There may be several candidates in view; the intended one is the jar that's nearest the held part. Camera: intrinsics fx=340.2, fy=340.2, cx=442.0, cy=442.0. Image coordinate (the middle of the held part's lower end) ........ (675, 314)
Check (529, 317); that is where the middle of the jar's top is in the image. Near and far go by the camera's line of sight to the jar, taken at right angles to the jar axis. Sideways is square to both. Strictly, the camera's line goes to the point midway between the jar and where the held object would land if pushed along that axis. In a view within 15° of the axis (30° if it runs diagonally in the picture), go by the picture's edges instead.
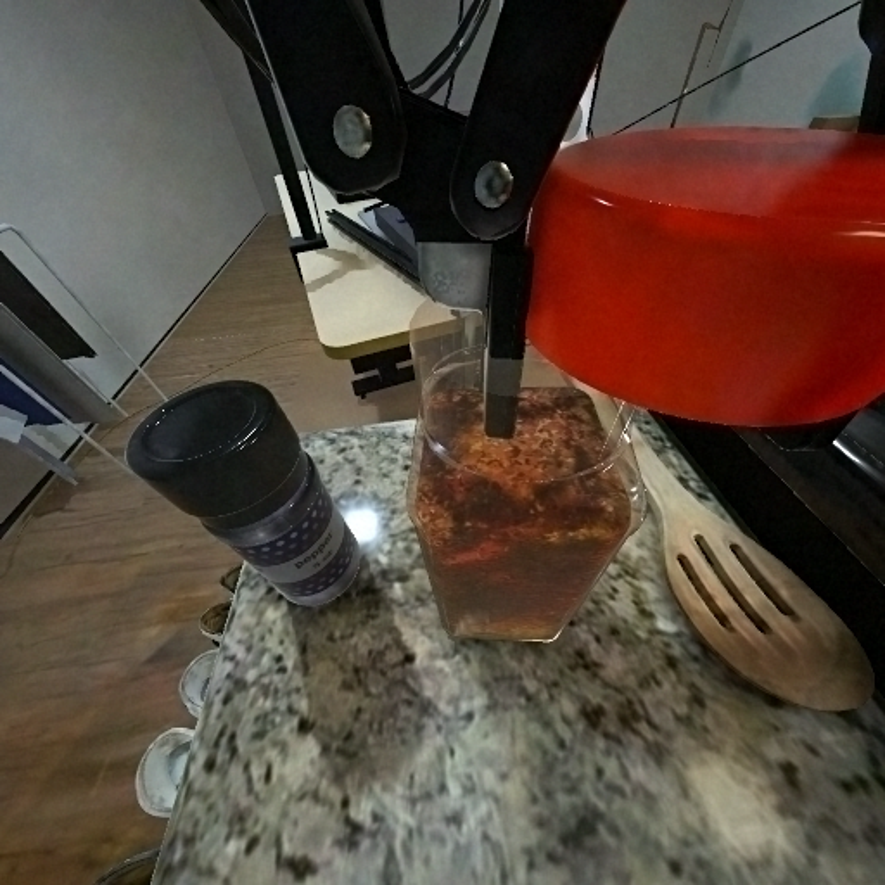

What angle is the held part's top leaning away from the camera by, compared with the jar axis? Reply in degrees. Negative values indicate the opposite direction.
-0.3

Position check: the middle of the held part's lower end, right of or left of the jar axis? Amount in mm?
26 mm right

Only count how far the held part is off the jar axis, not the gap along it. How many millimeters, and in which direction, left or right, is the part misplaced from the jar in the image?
26 mm, right
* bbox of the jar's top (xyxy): [408, 268, 666, 398]
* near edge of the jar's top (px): (489, 393)
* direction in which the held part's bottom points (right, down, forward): [0.05, 0.66, 0.75]
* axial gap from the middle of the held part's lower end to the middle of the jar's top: 3 mm
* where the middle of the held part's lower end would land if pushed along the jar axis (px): (667, 331)
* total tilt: 1.4°
